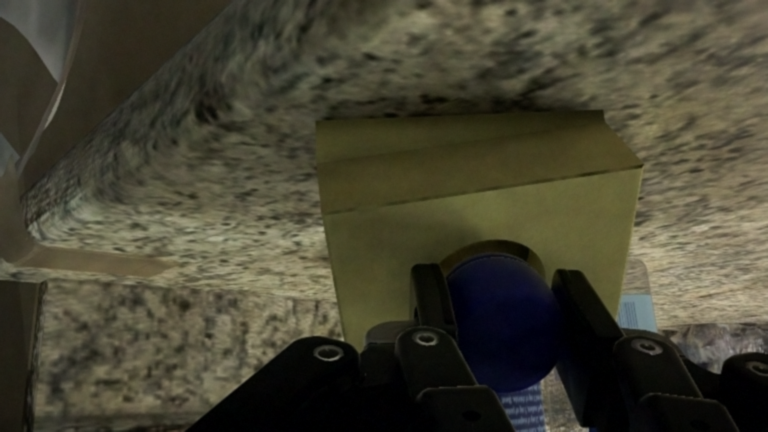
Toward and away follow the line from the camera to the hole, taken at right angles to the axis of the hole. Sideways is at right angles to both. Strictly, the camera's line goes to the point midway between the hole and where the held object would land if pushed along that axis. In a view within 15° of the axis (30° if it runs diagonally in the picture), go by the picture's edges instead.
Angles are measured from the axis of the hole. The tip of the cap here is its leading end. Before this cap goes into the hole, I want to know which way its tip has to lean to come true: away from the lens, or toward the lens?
Toward the lens
